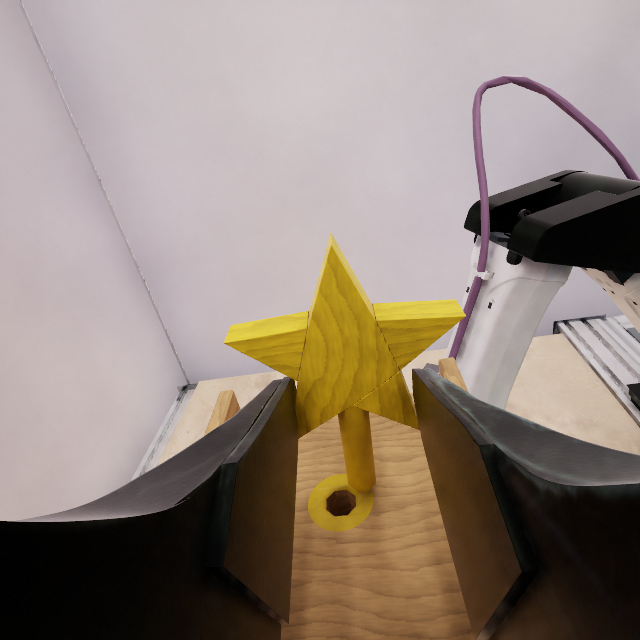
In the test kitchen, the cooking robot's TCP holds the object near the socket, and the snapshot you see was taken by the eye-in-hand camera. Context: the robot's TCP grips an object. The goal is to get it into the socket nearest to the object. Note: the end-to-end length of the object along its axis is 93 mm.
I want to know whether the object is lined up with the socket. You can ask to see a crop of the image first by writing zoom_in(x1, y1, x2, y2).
zoom_in(270, 400, 400, 530)
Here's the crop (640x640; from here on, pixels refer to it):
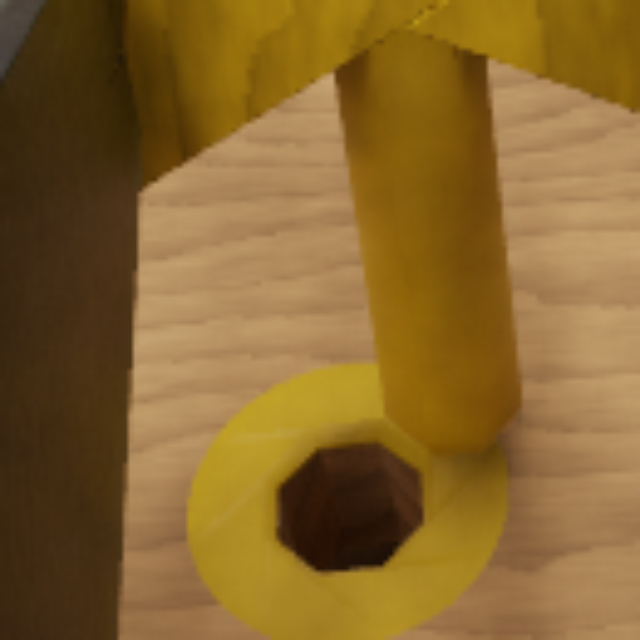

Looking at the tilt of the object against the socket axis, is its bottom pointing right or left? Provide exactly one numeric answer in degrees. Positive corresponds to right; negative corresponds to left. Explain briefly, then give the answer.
Bottom at (455, 413)
30 mm back along its center line: (415, 102)
If it were straight, that would be at (386, 112)
The difference has a component of 30.7 px right
At about 14.88 px/mm, that's 30.7 / 14.88 = 2.1 mm
Its back end leans asin(2.1 / 30) = 4° that way, so its bottom points left
=> -4

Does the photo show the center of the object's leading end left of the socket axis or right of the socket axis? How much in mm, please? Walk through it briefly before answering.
Bottom at (455, 413), socket at (346, 495)
Gap along the axis ≈ 2.9 mm
Pushed straight in, it lands at (461, 439)
Its miss has a component of 124.9 px right
Scale that way ≈ 13.52 px/mm
Offset = 124.9 / 13.52 = 9.2 mm
=> 9.2 mm right

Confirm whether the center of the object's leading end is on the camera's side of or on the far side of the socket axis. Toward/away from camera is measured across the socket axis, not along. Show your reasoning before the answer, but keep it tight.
Bottom at (455, 413), socket at (346, 495)
Gap along the axis ≈ 2.9 mm
Pushed straight in, it lands at (461, 439)
Its miss has a component of 25.1 px away from the camera
Scale that way ≈ 11.38 px/mm
Offset = 25.1 / 11.38 = 2.2 mm
=> far side

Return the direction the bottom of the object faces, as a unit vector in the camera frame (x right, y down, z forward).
[0.14, 0.88, 0.46]
